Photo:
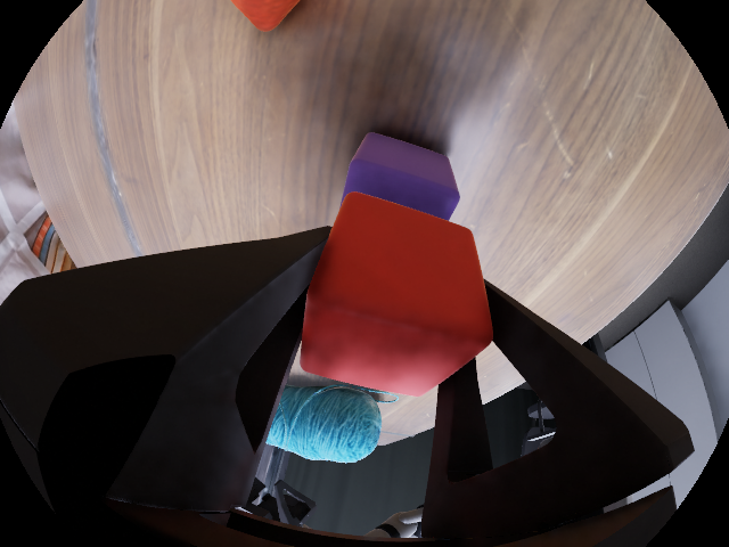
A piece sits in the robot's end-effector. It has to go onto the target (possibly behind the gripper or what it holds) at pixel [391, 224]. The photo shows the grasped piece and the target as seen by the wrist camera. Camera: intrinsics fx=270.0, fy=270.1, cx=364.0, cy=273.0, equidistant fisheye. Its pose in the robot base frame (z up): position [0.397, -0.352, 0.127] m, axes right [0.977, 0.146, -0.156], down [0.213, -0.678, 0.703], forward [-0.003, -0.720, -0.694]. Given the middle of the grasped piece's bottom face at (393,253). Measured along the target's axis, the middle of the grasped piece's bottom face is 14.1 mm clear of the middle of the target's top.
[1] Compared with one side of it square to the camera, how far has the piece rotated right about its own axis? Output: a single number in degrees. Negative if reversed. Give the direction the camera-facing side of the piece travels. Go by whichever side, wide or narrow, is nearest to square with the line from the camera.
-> 14
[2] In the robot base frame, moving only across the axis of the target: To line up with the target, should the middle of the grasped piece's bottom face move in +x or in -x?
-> -x
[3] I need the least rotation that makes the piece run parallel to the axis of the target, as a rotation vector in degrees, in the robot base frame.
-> [0, -1, 0]
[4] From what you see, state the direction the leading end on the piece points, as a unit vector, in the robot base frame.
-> [-0.01, 0.01, -1.00]
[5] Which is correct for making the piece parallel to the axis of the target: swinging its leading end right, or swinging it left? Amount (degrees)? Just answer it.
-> 0°
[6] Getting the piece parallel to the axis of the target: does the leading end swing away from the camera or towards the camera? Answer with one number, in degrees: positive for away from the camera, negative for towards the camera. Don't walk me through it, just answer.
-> 0
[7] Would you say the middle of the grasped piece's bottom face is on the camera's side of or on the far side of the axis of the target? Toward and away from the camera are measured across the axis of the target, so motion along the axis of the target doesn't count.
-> far side
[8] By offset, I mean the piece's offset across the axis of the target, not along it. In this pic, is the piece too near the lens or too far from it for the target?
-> Too far
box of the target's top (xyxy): [332, 161, 461, 273]
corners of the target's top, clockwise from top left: (351,161), (461,197), (421,273), (332,247)
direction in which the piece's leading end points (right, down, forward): [0.15, -0.71, 0.69]
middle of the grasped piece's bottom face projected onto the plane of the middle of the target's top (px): (396,230)
